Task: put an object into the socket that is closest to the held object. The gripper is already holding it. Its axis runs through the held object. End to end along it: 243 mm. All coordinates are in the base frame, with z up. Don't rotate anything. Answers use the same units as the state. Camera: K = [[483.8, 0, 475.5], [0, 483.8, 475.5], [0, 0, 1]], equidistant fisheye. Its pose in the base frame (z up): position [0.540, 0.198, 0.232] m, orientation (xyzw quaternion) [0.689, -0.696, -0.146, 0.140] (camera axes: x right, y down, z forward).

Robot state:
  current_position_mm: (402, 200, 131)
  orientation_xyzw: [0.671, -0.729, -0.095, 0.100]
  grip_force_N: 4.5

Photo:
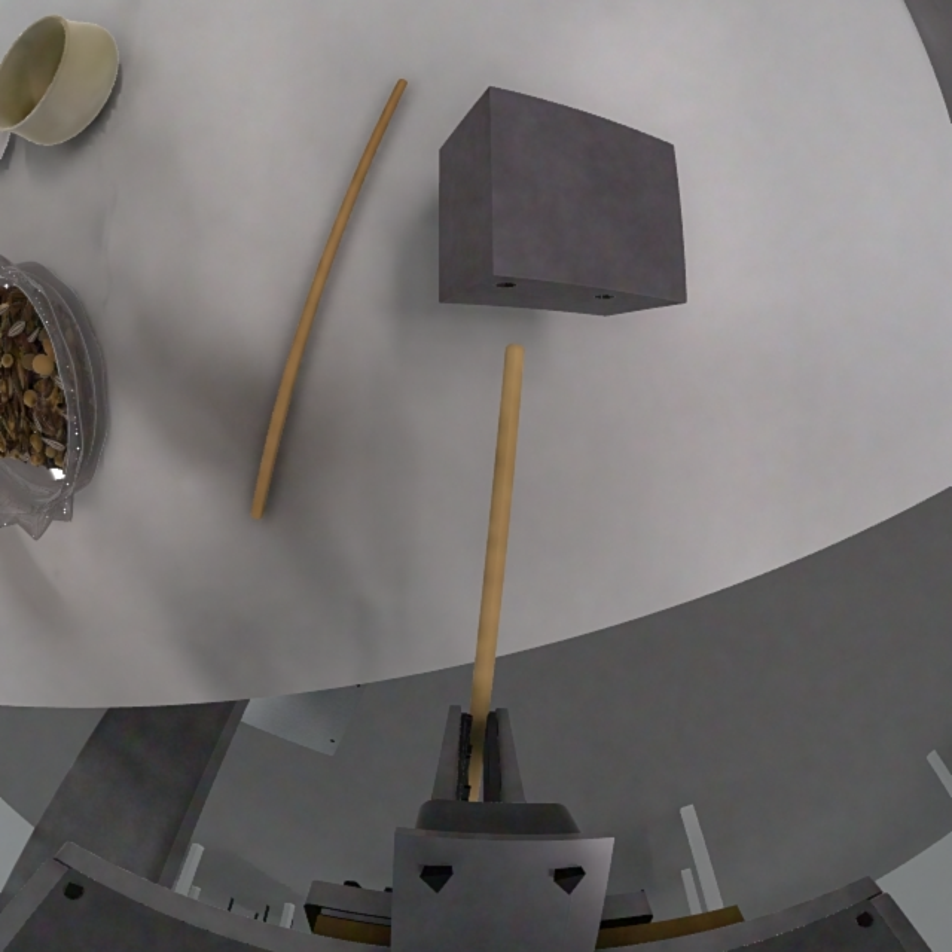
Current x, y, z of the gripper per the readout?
(402, 200, 131)

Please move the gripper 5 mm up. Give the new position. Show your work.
Now at (402, 200, 131)
Move by (0, 0, 5)
x: 402 + 0 = 402
y: 200 + 0 = 200
z: 131 + 5 = 136
Answer: (402, 200, 136)
